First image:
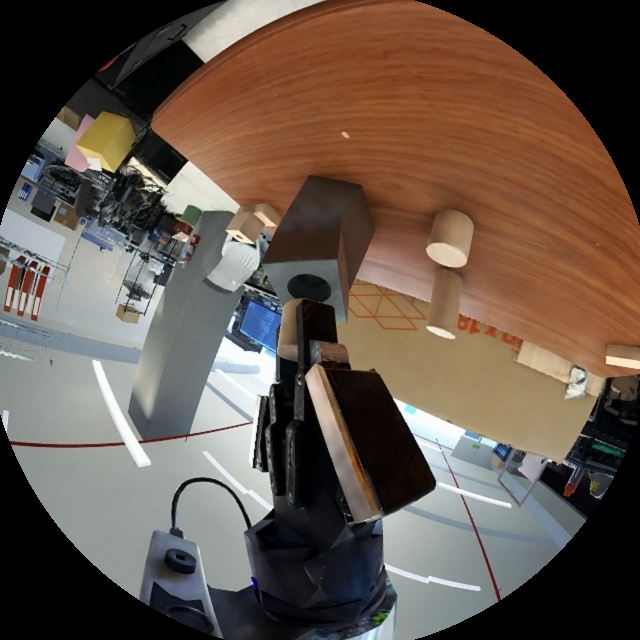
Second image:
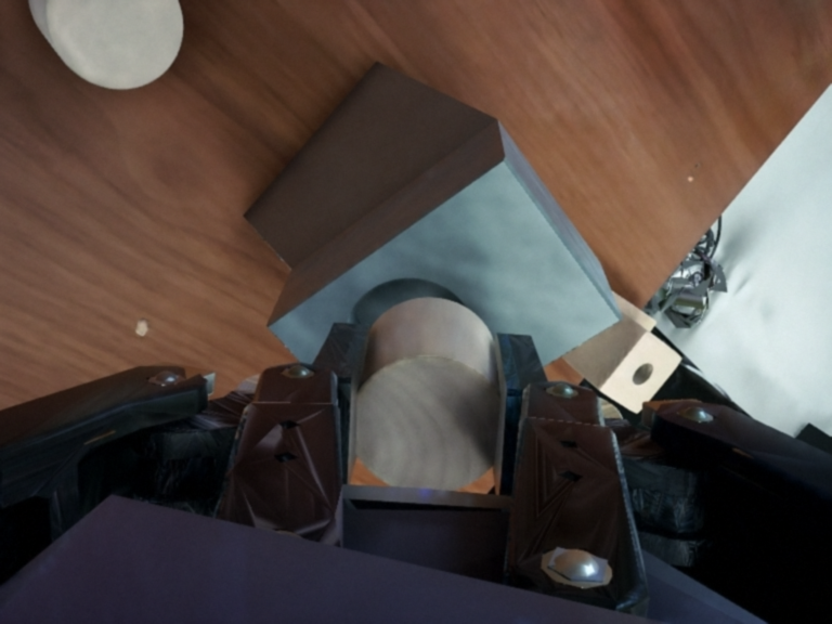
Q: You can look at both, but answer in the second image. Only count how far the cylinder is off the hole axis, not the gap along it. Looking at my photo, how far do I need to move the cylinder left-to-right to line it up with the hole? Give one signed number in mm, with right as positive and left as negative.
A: -4.6 mm
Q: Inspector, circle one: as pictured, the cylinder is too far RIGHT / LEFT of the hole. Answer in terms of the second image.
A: Right
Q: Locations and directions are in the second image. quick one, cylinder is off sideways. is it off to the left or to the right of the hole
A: to the right
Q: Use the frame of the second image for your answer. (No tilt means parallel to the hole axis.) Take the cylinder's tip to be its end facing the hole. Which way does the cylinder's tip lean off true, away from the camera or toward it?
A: Away
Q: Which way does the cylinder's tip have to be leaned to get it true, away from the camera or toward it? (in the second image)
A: Toward
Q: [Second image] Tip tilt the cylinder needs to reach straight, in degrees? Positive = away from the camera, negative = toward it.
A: -5°
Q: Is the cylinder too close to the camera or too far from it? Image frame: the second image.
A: Too close
